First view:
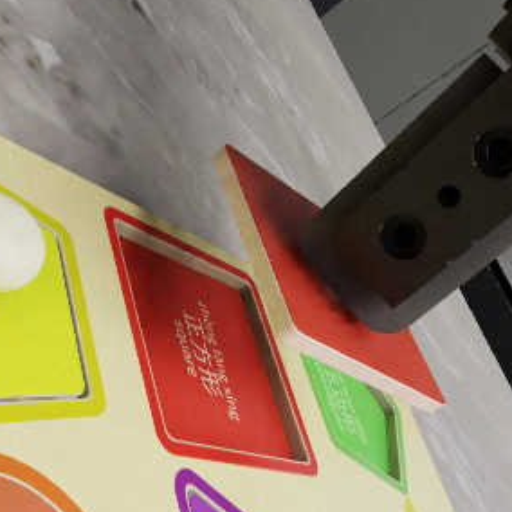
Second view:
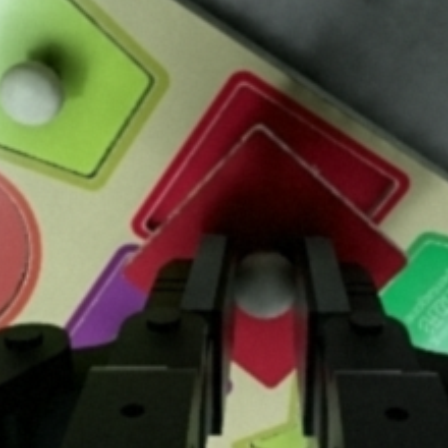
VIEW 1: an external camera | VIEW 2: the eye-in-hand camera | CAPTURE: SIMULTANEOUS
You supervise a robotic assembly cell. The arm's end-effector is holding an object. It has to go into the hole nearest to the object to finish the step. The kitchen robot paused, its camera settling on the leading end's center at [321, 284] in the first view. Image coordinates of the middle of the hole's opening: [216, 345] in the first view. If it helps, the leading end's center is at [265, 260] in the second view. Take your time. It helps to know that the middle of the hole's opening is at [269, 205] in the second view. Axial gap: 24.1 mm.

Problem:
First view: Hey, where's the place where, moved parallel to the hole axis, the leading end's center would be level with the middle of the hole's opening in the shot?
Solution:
[216, 348]
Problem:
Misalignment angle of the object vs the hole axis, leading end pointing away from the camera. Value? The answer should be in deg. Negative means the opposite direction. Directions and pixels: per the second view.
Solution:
6
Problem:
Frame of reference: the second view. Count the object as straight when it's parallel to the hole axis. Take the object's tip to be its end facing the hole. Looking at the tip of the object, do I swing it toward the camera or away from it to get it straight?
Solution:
Toward
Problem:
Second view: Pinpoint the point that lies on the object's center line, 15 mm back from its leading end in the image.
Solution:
[265, 295]
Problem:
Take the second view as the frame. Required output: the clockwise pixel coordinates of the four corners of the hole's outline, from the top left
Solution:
[242, 81], [399, 183], [292, 311], [141, 226]
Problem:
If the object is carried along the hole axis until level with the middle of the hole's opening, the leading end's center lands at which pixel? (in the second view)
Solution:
[266, 206]
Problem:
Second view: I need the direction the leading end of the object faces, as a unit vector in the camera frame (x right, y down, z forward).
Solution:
[-0.03, -0.36, 0.93]
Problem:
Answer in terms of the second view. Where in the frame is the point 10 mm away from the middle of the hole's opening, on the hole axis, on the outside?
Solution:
[268, 226]
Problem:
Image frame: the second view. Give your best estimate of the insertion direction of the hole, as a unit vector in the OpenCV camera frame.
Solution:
[-0.02, -0.46, 0.89]
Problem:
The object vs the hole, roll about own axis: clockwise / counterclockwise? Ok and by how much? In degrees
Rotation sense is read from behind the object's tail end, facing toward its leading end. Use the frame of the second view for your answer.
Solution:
Clockwise, 8°
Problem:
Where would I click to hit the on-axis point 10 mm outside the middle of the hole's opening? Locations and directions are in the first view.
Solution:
[257, 320]
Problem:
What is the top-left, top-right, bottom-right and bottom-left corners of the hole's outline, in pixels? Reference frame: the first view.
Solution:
[113, 217], [249, 282], [311, 463], [168, 438]
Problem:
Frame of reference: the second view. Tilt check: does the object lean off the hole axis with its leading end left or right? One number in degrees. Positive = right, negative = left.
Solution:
0
